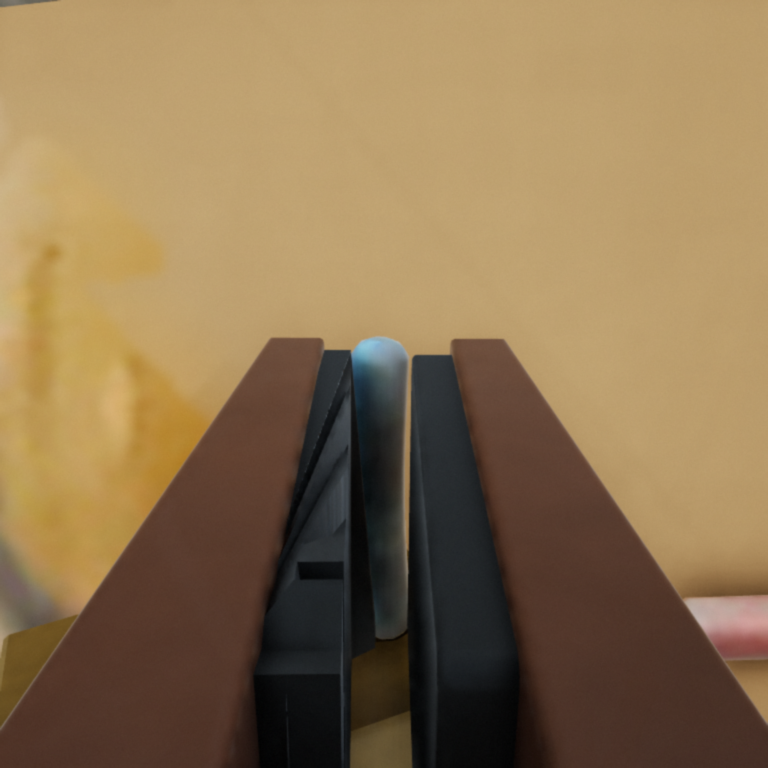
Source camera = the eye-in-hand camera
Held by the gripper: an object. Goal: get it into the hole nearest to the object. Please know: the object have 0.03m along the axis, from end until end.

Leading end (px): (386, 629)
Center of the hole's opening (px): (387, 621)
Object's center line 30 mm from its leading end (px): (379, 343)
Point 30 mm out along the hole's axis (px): (342, 346)
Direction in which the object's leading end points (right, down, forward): [0.02, 0.90, 0.44]
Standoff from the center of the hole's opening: 1.5 mm
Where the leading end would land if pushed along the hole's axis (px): (388, 641)
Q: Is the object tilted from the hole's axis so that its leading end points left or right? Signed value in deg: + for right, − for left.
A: -6
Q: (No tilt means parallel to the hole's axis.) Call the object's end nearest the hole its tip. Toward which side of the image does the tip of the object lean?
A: Left
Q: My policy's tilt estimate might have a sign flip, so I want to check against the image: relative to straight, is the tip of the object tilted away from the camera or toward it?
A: The tip is tilted away from the camera.
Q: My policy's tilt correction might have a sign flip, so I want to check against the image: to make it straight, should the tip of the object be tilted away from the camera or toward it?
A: The tip should be tilted toward the camera.
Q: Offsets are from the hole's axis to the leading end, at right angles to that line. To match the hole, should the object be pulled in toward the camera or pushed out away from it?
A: Pushed out
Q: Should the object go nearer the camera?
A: No
